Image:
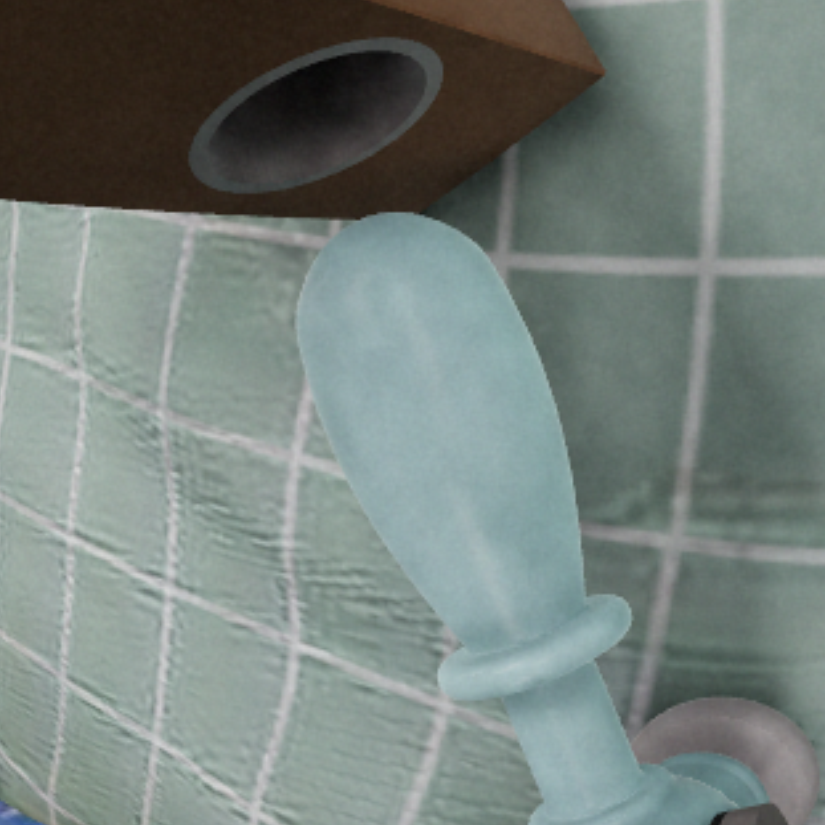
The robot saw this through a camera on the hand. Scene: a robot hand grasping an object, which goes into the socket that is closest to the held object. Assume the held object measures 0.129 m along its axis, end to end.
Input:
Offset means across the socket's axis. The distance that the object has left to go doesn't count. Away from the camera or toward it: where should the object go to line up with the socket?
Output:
Toward it
